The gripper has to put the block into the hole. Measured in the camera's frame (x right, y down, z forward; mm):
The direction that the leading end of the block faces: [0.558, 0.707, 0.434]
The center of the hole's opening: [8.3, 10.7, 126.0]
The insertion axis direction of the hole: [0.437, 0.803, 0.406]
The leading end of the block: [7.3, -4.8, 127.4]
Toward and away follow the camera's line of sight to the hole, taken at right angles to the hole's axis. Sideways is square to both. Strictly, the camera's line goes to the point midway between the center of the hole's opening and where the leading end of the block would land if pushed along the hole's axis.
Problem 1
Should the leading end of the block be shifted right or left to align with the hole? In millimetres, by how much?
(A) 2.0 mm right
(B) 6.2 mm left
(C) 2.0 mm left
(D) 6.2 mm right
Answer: B

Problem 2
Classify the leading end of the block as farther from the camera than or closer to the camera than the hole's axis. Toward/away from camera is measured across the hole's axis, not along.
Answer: Farther

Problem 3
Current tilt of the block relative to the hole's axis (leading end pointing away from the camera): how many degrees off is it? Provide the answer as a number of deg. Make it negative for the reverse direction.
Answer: 3

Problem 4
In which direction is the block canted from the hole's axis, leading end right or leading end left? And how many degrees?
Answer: Right, 9°
